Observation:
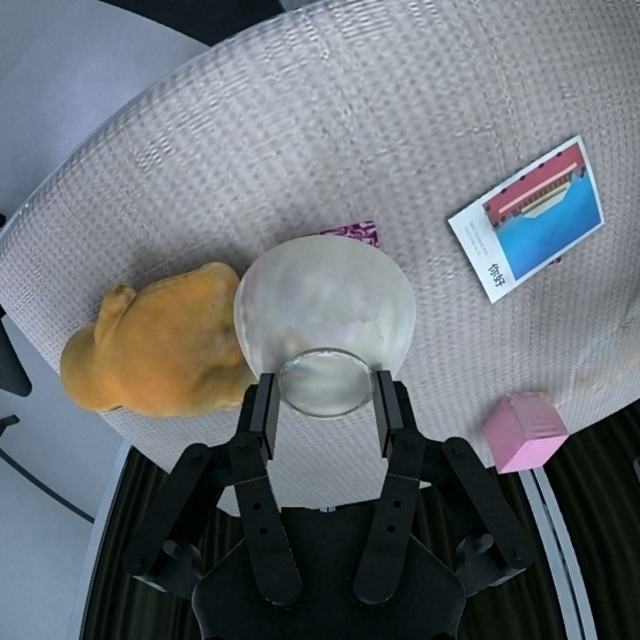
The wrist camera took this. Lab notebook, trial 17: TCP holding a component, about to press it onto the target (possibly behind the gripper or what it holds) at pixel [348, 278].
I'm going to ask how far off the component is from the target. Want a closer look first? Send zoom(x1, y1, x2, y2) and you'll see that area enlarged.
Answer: zoom(180, 80, 520, 420)
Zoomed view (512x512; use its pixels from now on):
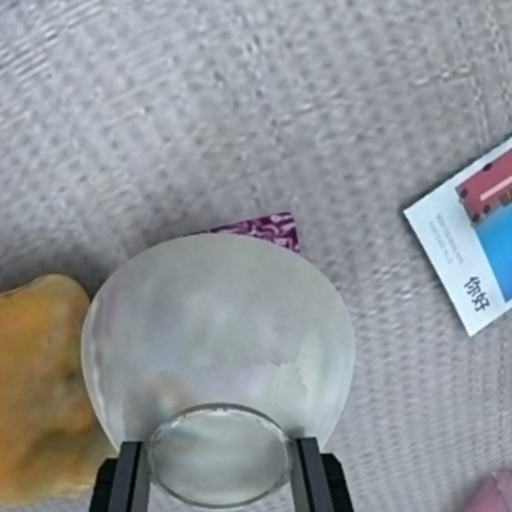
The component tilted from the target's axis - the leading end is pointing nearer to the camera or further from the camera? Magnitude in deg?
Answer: Further, 1.5 degrees
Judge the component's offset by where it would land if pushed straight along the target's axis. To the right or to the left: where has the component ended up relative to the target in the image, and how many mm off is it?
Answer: To the left, 18.6 mm
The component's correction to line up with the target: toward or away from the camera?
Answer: Away
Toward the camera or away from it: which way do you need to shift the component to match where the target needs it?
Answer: Away
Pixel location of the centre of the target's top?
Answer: (253, 299)
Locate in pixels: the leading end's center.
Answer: (218, 362)
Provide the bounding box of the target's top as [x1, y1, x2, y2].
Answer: [176, 210, 318, 374]
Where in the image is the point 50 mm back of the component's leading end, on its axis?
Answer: (219, 444)
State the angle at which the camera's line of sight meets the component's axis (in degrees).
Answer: 34.2 degrees
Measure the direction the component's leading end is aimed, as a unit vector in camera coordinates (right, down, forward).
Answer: [0.00, -0.56, 0.83]
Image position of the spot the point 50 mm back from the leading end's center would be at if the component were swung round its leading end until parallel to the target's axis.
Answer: (219, 447)
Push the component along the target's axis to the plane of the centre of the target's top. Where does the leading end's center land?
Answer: (217, 293)
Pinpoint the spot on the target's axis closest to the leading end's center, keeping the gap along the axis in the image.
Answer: (262, 369)
